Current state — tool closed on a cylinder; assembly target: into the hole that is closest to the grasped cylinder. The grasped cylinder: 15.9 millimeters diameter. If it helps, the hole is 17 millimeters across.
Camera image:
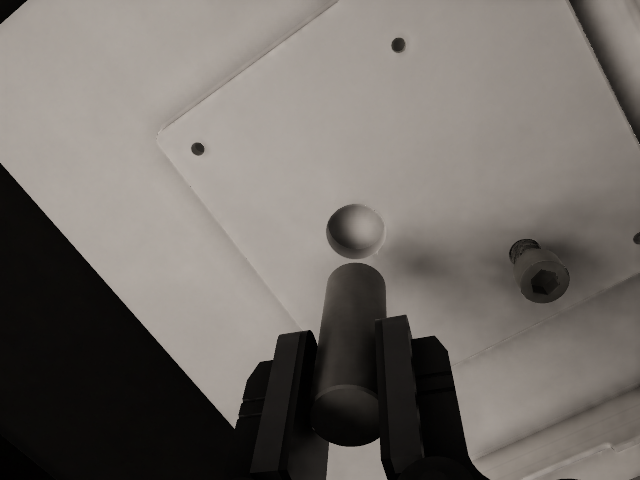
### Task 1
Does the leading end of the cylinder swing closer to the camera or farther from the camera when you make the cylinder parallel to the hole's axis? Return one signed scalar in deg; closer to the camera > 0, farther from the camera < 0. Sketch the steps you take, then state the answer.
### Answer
Leading end at (356,287)
30 mm back along its center line: (351,356)
If it were straight, that would be at (355,349)
The difference has a component of 7.9 px farther from the camera
At about 3.8 px/mm, that's 7.9 / 3.8 = 2.1 mm
Its back end leans asin(2.1 / 30) = 4° that way, so its leading end points closer to the camera
Answer: -4

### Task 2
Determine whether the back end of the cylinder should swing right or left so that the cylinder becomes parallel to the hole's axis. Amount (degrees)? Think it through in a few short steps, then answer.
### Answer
Leading end at (356,287)
30 mm back along its center line: (351,356)
If it were straight, that would be at (355,349)
The difference has a component of 2.9 px left
At about 4.49 px/mm, that's 2.9 / 4.49 = 0.6 mm
Its back end leans asin(0.6 / 30) = 1° that way, so its leading end points right
Answer: Right, 1°

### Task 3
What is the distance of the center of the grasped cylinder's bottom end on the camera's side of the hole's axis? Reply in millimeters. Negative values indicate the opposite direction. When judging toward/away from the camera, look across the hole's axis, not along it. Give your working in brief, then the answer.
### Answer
Leading end at (356,287), hole at (355,232)
Gap along the axis ≈ 17.5 mm
Pushed straight in, it lands at (356,260)
Its miss has a component of 28.4 px farther from the camera
Scale that way ≈ 3.11 px/mm
Offset = 28.4 / 3.11 = 9.1 mm
Answer: -9.1
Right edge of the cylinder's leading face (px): (385,288)
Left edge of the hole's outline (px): (326,231)
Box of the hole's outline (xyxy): [326, 204, 385, 259]
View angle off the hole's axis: 22°
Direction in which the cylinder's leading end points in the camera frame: [0.09, -0.44, 0.89]
